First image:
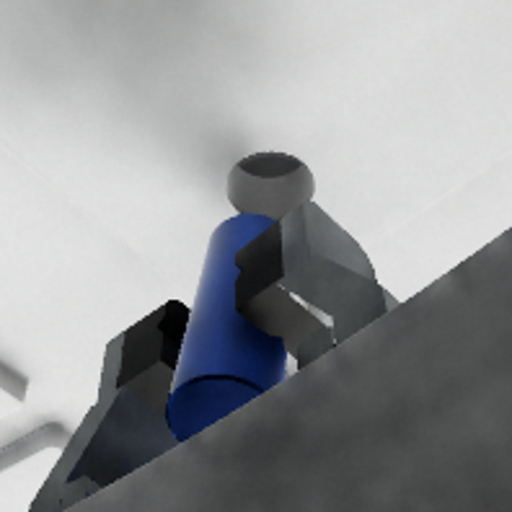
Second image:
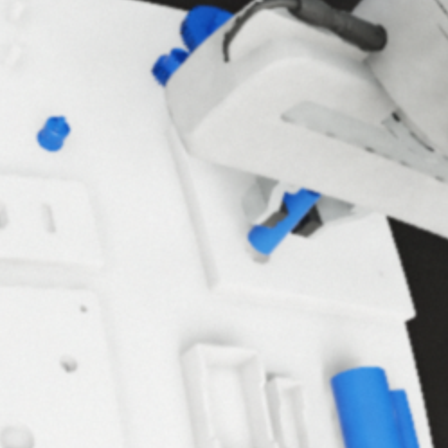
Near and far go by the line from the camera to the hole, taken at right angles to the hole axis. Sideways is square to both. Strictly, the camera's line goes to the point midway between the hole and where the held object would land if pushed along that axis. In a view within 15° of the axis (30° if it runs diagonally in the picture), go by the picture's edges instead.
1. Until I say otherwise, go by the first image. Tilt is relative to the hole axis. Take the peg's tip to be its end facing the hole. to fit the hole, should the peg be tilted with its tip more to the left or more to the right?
left
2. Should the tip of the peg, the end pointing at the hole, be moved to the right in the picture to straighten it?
No
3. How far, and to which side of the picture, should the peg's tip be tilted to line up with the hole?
5° to the left
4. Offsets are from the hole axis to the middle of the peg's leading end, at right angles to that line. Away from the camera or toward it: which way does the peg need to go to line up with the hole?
toward
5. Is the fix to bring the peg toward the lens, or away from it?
Toward the lens, 6 mm.
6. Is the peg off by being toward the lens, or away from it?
Away from the lens, 6 mm.
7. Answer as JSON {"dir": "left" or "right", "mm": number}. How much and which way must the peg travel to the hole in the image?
{"dir": "right", "mm": 4}
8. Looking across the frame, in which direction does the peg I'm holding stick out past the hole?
To the left.
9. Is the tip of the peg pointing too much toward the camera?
No
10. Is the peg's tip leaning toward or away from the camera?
It's leaning away from the camera.
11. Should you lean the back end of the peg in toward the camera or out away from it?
away
